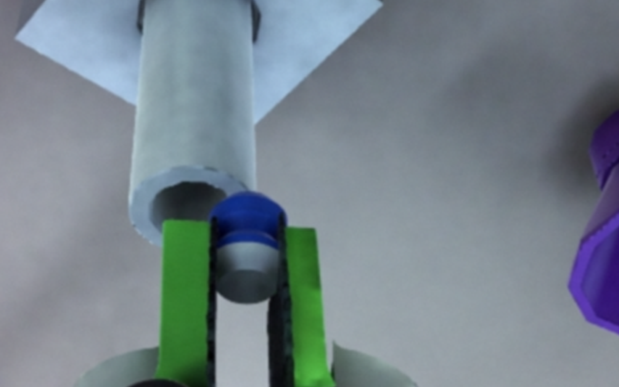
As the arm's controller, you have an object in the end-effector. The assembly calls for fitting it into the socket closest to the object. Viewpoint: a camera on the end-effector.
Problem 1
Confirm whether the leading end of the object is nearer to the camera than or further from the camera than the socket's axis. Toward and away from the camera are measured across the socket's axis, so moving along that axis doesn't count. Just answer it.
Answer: Nearer
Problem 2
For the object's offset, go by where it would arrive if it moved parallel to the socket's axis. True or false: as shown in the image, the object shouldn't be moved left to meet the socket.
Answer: False
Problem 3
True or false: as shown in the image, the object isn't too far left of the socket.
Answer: True
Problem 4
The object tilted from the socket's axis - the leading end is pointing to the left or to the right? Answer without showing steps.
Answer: Right
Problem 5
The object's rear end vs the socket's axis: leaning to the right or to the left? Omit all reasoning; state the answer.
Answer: Left
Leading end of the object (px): (248, 209)
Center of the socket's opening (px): (193, 212)
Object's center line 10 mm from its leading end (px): (247, 256)
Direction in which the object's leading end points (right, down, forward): [-0.03, -0.75, 0.66]
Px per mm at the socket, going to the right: 5.8
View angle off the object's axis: 50°
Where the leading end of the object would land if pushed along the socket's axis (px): (248, 190)
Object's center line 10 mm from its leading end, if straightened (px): (249, 254)
